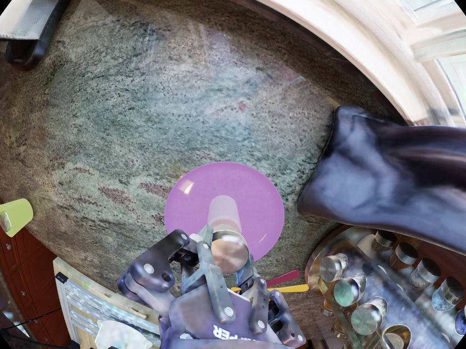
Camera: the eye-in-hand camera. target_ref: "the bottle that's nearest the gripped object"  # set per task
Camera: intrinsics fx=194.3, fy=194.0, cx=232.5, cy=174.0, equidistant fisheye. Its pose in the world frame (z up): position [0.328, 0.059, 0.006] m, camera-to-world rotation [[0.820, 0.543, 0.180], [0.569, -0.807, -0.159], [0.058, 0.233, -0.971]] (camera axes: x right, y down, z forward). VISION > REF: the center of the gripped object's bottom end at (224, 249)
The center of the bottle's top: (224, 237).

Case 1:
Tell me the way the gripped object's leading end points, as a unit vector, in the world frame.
[0.00, -0.03, -1.00]
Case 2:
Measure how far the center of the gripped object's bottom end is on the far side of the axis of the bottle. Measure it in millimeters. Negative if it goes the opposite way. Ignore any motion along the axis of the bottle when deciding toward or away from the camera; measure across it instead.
-6.3
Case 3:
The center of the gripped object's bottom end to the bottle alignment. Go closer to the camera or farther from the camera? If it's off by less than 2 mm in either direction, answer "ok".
Farther
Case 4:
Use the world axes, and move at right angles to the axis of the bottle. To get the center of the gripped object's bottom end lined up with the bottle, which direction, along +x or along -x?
+x
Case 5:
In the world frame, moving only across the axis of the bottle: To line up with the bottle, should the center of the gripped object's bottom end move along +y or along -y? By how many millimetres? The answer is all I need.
-y, 5.3 mm
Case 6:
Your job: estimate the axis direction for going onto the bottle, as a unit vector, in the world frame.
[0.00, 0.00, -1.00]
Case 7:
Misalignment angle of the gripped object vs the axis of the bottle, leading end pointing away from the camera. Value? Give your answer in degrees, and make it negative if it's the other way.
1
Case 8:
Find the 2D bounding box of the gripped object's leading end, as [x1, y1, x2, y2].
[202, 229, 247, 266]
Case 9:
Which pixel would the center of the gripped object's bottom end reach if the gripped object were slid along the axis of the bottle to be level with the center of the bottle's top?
(224, 232)
